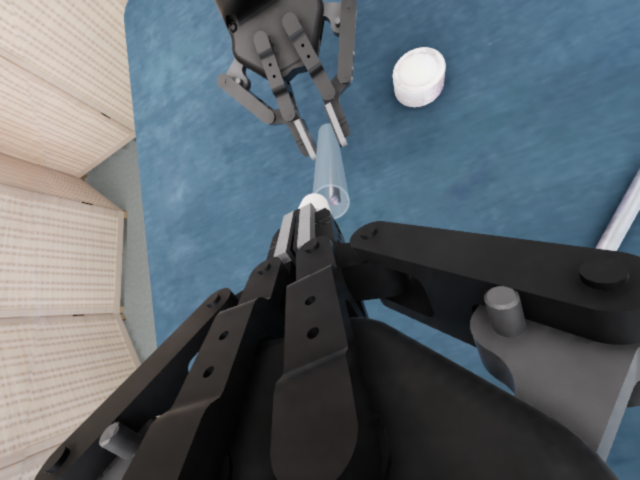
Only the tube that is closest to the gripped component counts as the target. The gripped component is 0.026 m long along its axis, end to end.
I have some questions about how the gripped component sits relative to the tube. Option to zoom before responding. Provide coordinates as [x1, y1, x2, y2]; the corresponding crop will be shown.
[250, 150, 370, 270]
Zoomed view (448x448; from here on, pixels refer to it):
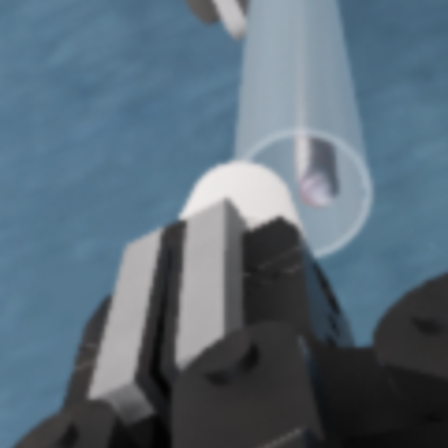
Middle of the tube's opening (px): (301, 197)
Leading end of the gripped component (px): (241, 209)
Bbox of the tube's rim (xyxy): [238, 137, 363, 253]
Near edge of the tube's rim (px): (302, 137)
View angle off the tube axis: 23°
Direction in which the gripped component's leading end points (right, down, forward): [0.01, -0.49, 0.87]
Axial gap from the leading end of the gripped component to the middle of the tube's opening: 1.7 mm
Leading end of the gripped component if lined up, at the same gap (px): (301, 201)
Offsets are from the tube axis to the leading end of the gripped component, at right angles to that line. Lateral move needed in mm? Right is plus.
8.8 mm
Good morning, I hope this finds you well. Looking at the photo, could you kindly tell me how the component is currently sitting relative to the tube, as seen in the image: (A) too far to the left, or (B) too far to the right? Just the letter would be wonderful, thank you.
A
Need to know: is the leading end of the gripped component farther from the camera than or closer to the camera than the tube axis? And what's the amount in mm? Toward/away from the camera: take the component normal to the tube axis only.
Farther, 1.3 mm
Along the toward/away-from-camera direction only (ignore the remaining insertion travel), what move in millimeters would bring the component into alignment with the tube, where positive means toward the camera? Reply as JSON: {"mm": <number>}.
{"mm": 1.3}
